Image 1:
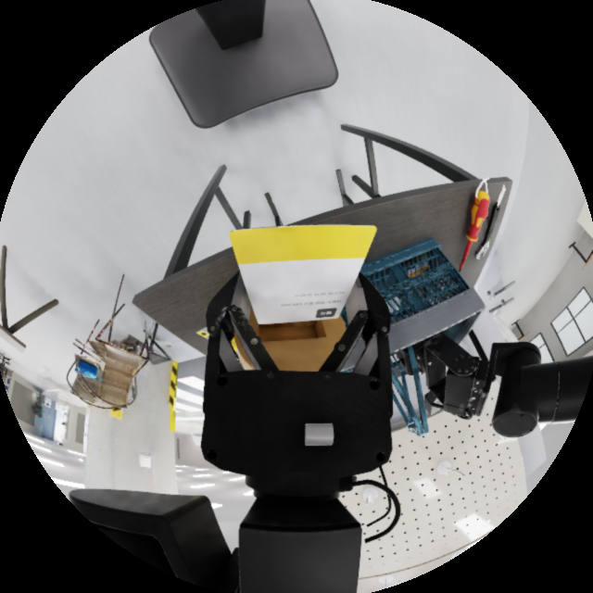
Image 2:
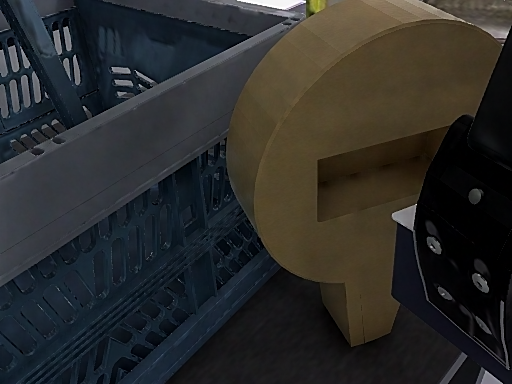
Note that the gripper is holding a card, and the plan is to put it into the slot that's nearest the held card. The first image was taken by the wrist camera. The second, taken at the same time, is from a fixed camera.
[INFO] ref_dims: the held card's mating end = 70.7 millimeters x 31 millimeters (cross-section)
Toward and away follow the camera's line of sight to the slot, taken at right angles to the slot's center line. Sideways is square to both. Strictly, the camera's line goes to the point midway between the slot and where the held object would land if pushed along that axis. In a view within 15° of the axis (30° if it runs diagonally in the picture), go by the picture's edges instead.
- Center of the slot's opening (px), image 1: [291, 327]
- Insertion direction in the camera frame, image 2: [-0.35, -0.55, 0.76]
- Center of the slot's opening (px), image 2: [394, 171]
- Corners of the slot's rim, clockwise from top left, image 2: [317, 159], [474, 118], [459, 181], [315, 223]

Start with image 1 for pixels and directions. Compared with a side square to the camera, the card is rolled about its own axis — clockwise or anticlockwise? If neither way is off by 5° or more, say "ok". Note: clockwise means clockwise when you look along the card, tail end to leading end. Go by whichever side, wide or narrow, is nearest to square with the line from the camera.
Anticlockwise
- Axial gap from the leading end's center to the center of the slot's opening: 41.5 mm
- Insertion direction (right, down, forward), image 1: [-0.14, 0.65, 0.75]
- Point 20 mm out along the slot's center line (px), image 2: [424, 198]
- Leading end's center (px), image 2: [464, 222]

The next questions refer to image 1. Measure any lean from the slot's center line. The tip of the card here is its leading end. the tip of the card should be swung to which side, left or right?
left
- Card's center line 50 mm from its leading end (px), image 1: [298, 273]
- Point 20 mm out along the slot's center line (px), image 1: [294, 316]

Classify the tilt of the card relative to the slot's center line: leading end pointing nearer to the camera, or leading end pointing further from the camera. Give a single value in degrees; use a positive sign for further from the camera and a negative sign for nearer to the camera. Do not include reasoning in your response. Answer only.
12

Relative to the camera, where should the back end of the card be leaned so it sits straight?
Away from the camera

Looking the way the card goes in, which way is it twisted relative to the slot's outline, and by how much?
Clockwise, 3°

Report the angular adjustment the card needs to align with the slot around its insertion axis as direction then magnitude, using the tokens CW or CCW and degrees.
CCW 3
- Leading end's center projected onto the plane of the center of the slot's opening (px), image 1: [291, 330]
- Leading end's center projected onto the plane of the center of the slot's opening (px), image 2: [397, 162]

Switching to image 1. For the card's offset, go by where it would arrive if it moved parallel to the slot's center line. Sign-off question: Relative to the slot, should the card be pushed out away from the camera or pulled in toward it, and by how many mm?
Out away from the camera, 4.2 mm
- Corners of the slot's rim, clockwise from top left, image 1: [257, 316], [320, 313], [326, 337], [259, 341]
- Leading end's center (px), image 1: [297, 306]
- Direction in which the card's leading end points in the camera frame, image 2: [-0.47, -0.37, 0.80]

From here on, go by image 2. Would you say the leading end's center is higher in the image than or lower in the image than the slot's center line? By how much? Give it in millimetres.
Higher, 3.4 mm

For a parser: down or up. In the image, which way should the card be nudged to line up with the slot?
down
